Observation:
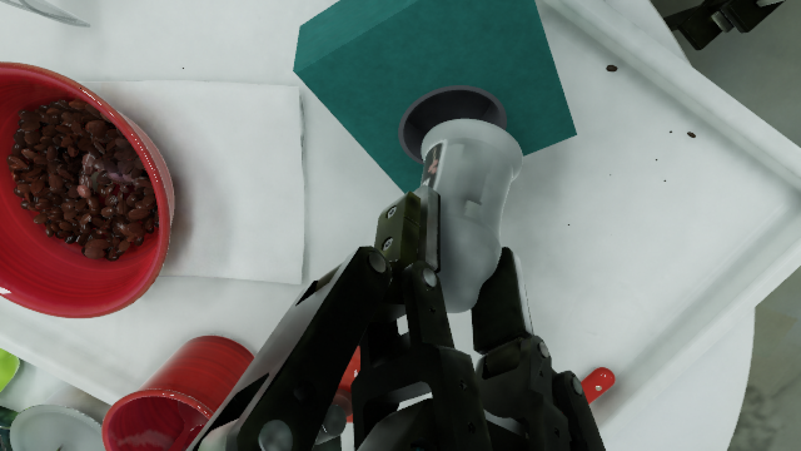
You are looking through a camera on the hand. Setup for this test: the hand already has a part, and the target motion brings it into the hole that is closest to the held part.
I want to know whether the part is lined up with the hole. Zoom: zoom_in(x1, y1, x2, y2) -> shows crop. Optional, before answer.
zoom_in(270, 0, 630, 360)
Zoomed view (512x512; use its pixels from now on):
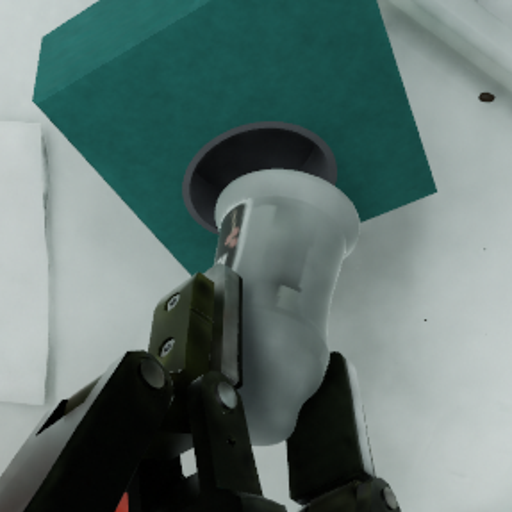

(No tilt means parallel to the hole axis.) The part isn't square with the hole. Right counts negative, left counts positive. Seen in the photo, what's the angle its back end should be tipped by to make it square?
-19°
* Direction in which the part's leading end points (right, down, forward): [0.26, -0.83, 0.49]
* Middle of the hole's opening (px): x=259, y=186
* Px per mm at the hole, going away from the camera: 2.3
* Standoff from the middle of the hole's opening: 16.6 mm
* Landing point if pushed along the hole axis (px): x=278, y=184
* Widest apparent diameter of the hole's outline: 142 px
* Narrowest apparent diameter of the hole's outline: 105 px
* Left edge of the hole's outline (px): x=191, y=202
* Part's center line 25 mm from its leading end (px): x=271, y=285

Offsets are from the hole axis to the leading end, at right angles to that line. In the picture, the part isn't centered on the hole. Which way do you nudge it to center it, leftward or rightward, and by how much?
Leftward, 6.4 mm

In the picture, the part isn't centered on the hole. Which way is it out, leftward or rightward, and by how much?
Rightward, 6.4 mm
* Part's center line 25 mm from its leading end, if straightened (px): x=299, y=282
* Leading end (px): x=286, y=220
